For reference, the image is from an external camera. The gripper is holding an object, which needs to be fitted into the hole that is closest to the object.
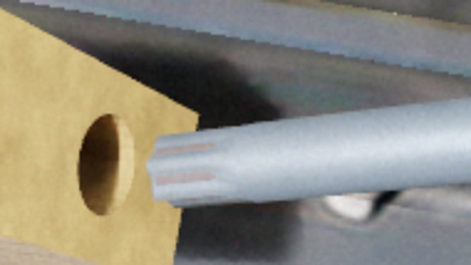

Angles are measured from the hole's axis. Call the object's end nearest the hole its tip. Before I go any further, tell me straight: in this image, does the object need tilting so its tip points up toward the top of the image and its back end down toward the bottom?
Yes
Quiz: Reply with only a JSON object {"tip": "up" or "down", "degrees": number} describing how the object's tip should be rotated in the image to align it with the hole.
{"tip": "up", "degrees": 9}
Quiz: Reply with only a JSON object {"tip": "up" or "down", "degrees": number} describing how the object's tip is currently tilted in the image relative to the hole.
{"tip": "down", "degrees": 9}
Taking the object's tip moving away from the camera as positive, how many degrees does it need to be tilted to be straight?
-2°
